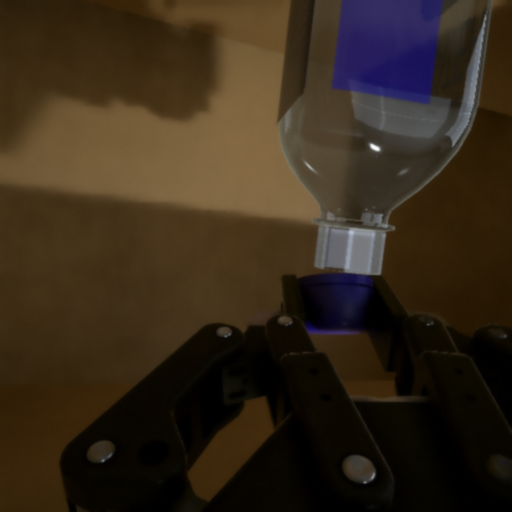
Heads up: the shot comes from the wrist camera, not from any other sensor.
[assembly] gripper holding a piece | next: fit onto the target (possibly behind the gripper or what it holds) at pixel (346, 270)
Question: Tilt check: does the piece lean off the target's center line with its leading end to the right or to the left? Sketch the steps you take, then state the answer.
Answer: Leading end at [332, 281]
20 mm back along its center line: [334, 332]
If it were straight, that would be at [326, 330]
The difference has a component of 8.1 px to the right
At about 2.6 px/mm, that's 8.1 / 2.6 = 3.1 mm
Its tail end leans asin(3.1 / 20) = 9° that way, so its leading end points to the left
=> Left
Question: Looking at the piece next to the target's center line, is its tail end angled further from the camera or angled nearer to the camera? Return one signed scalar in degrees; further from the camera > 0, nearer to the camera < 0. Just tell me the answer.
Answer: -16
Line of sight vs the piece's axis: 79 degrees
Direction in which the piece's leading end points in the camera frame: [0.01, -0.97, 0.25]
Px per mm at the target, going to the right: 2.6
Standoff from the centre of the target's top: 5.0 mm
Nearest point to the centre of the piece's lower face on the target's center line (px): [345, 283]
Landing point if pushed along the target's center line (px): [334, 268]
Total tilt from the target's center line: 18 degrees
